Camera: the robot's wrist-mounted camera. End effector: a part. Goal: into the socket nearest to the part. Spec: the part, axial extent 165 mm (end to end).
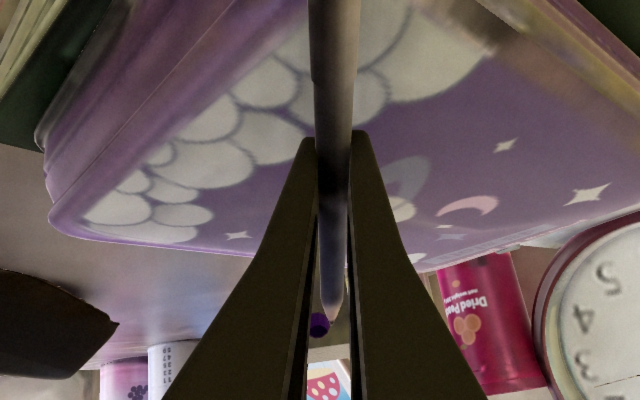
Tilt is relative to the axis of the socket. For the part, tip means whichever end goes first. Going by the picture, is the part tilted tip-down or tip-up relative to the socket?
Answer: tip-down
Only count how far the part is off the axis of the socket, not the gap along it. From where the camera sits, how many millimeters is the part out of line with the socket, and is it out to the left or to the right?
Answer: 5 mm, to the right
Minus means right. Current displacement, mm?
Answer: -5 mm
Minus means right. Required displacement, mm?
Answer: 5 mm
